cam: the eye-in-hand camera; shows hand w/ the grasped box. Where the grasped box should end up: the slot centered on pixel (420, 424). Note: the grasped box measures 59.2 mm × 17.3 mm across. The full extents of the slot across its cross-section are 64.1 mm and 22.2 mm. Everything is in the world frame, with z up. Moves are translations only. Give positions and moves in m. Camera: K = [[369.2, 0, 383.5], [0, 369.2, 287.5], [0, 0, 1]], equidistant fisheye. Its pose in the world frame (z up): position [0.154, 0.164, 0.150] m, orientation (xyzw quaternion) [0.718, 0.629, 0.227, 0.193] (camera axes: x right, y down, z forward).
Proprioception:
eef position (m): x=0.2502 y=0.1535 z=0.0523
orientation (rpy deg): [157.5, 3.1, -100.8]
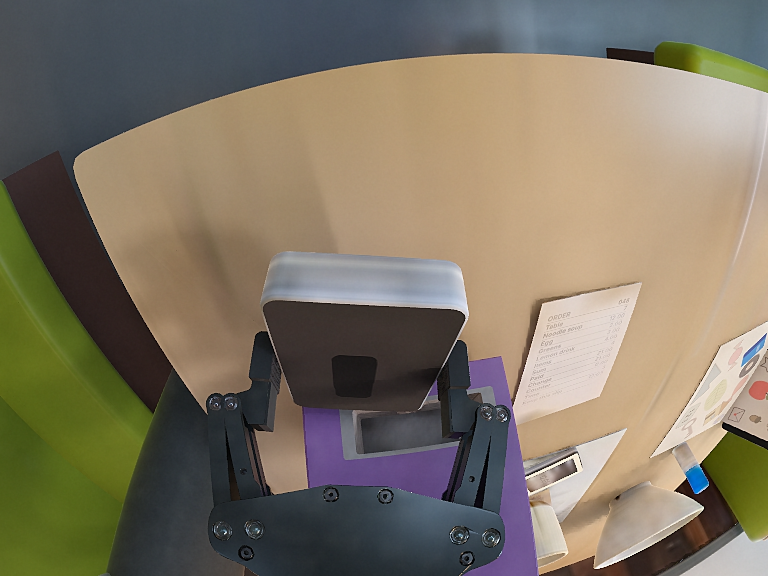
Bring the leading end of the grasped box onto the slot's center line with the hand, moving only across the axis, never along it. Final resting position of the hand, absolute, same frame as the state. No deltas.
x=0.2585 y=0.1814 z=0.0682
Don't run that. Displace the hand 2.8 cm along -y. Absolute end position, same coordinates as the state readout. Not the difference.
x=0.2502 y=0.1255 z=0.0523
